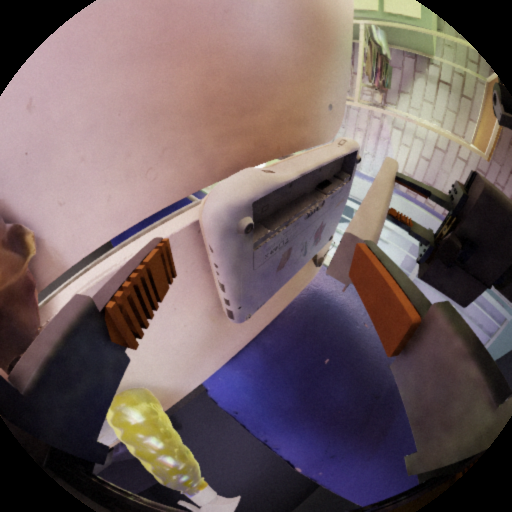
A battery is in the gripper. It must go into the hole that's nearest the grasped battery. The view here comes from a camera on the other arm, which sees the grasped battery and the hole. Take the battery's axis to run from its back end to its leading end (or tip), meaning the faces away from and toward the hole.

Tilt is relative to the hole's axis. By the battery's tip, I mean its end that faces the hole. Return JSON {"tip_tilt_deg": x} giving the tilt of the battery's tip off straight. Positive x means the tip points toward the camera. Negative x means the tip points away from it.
{"tip_tilt_deg": 7.7}
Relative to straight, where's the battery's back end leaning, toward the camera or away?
It's leaning away from the camera.
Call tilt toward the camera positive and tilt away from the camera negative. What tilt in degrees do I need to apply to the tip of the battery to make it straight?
-7.7°
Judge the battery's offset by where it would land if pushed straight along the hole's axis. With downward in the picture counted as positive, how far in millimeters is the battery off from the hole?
-14.3 mm
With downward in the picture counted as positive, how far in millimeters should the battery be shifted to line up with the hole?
+14.3 mm
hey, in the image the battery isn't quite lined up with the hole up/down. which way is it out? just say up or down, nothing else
up
